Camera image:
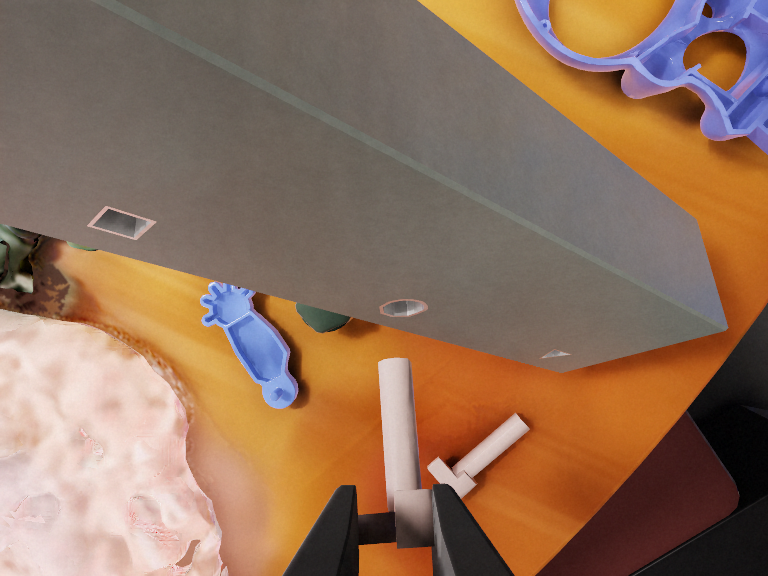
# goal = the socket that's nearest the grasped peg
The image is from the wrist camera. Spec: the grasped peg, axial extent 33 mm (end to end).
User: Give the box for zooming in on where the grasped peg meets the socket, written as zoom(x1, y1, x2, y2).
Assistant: zoom(250, 240, 580, 570)
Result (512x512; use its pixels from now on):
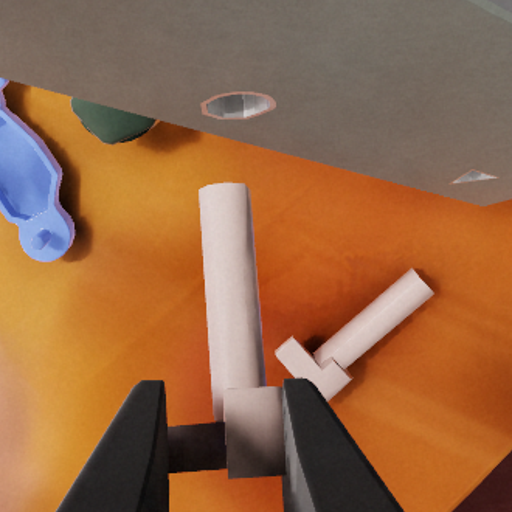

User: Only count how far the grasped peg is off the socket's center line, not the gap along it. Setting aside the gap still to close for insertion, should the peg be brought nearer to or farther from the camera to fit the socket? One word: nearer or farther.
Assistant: nearer

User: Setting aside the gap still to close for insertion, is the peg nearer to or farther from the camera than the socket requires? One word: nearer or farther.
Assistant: farther

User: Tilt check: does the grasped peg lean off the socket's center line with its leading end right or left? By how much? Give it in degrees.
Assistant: left, 1°

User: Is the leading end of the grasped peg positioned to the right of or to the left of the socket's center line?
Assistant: left
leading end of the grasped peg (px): (224, 189)
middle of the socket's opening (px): (237, 106)
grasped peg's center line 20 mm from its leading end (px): (236, 358)
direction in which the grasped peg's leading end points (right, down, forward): [-0.06, -0.92, 0.39]
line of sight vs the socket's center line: 69°
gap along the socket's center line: 9.5 mm
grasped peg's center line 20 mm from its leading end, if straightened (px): (234, 358)
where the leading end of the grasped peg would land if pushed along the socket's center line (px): (219, 117)
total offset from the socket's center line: 4.2 mm
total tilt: 1°
